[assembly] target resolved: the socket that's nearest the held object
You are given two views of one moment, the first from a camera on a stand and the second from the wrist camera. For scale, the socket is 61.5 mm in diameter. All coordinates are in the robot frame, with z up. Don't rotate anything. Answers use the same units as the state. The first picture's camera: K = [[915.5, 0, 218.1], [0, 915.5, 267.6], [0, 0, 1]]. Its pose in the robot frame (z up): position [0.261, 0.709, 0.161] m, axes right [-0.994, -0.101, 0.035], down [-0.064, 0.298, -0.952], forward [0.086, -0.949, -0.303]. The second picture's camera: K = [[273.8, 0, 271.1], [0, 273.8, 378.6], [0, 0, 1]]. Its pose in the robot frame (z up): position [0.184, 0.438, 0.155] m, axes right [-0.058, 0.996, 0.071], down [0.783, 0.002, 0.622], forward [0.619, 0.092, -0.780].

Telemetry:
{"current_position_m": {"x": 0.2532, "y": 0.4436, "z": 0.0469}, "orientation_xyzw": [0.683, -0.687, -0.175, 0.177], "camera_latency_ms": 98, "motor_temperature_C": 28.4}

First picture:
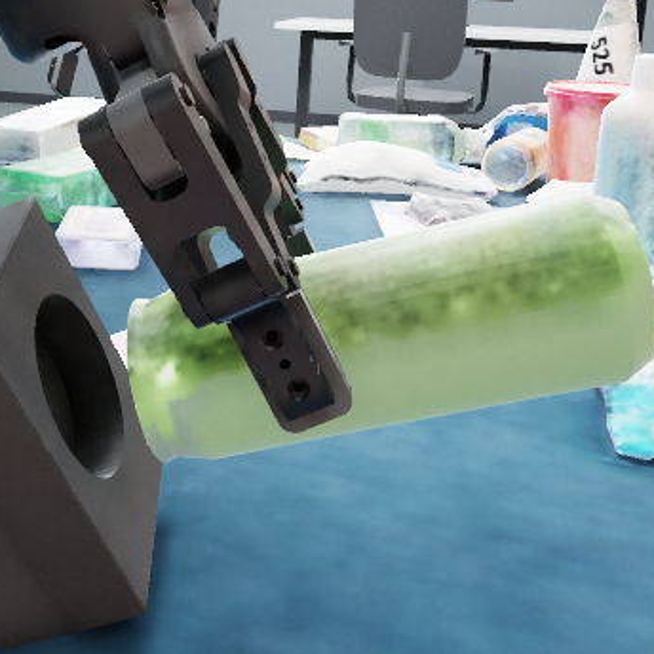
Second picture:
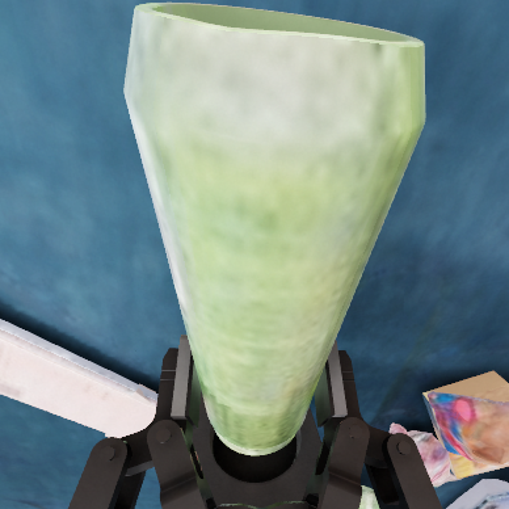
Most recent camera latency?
98 ms
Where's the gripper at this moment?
{"x": 0.2532, "y": 0.4436, "z": 0.0469}
